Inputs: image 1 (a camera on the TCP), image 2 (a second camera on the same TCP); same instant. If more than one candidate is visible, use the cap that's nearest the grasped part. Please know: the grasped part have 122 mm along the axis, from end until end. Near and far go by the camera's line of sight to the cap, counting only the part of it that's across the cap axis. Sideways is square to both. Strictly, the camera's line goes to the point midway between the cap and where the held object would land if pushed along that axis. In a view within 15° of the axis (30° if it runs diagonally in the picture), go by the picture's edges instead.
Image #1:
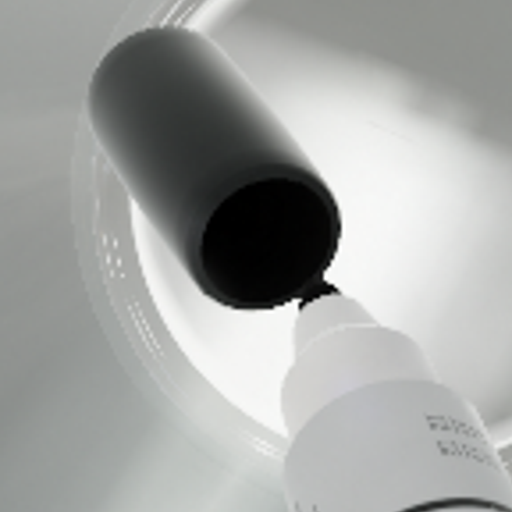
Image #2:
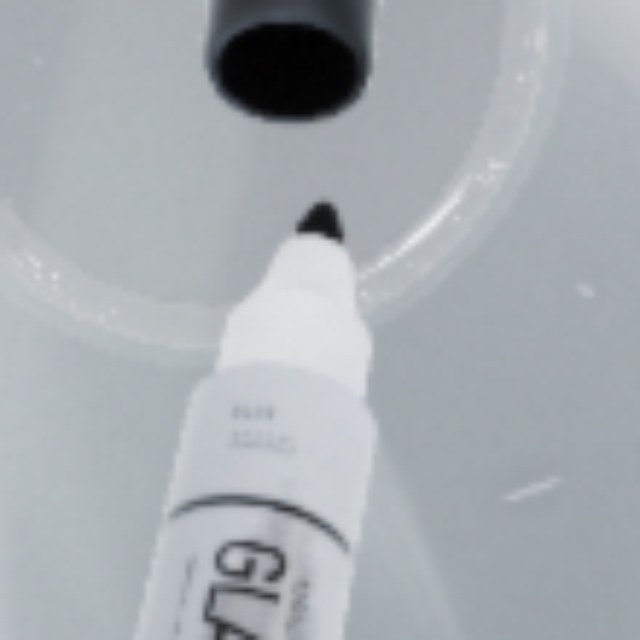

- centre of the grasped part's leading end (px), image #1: [313, 283]
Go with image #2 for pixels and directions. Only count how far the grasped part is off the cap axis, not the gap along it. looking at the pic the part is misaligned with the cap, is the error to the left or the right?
to the right
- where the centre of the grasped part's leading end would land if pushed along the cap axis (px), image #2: [333, 56]
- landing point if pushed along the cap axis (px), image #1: [252, 202]
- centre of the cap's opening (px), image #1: [267, 241]
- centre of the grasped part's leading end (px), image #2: [325, 205]
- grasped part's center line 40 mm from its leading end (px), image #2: [250, 581]
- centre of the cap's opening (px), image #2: [287, 71]
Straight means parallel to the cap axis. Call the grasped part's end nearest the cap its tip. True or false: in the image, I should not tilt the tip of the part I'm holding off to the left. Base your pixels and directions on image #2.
False
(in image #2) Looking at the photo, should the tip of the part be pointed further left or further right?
It should be pointed further left.
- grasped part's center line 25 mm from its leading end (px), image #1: [388, 470]
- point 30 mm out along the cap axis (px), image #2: [270, 345]
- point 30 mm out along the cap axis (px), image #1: [387, 404]
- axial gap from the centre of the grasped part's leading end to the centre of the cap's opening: 16.7 mm
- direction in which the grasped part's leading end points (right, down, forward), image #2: [0.16, -0.86, 0.49]
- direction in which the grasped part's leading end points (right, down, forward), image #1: [-0.24, -0.56, 0.79]
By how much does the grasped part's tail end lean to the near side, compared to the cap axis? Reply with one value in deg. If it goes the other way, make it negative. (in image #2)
6
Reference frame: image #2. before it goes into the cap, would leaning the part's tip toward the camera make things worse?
no
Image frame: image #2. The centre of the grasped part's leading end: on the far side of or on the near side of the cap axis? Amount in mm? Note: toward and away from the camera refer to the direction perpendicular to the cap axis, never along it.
near side, 2.4 mm
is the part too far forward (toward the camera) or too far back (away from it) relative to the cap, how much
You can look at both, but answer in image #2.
too far forward, 2.4 mm
